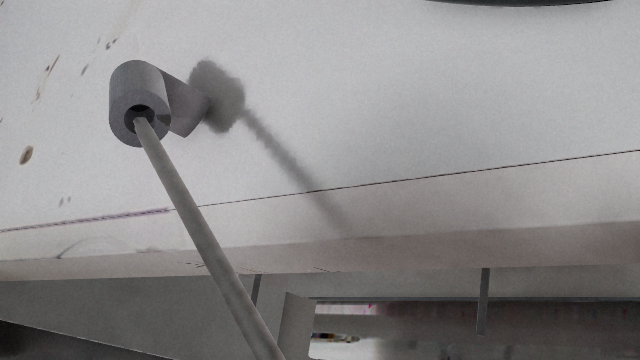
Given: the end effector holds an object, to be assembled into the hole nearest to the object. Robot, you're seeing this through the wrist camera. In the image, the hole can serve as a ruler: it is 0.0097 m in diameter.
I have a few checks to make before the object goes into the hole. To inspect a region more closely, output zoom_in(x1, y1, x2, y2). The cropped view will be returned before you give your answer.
zoom_in(90, 70, 190, 170)
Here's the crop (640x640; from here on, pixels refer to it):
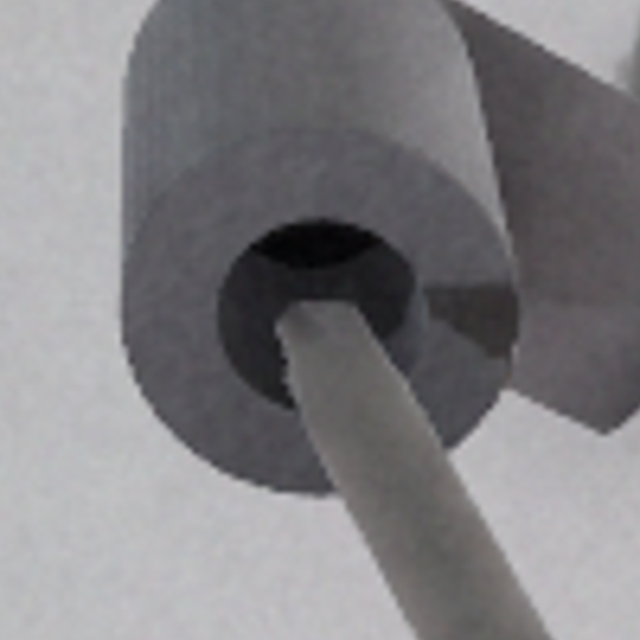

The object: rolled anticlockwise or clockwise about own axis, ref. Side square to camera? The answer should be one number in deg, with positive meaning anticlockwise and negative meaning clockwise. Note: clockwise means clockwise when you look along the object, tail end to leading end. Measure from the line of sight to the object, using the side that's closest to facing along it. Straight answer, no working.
-15

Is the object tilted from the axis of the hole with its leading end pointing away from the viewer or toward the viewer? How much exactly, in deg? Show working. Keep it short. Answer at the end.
Leading end at (300, 305)
30 mm back along its center line: (476, 625)
If it were straight, that would be at (320, 547)
The difference has a component of 98.9 px away from the viewer
At about 22.91 px/mm, that's 98.9 / 22.91 = 4.3 mm
Its tail end leans asin(4.3 / 30) = 8° that way, so its leading end points toward the viewer
Final answer: toward, 8°

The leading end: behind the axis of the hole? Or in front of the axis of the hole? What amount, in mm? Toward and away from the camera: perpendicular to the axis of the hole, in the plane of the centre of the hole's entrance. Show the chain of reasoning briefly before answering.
Leading end at (300, 305), hole at (322, 317)
Gap along the axis ≈ 5.7 mm
Pushed straight in, it lands at (296, 266)
Its miss has a component of 53.0 px toward the viewer
Scale that way ≈ 20.32 px/mm
Offset = 53.0 / 20.32 = 2.6 mm
Final answer: in front, 2.6 mm

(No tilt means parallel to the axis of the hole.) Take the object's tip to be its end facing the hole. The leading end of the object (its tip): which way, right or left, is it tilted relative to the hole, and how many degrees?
Left, 11°

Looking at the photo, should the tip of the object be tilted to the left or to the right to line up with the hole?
To the right.
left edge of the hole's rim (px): (216, 324)
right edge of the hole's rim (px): (427, 310)
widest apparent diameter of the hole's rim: 211 px
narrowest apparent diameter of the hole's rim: 193 px
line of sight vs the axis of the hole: 19°
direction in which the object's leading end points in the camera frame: [-0.43, -0.50, 0.75]
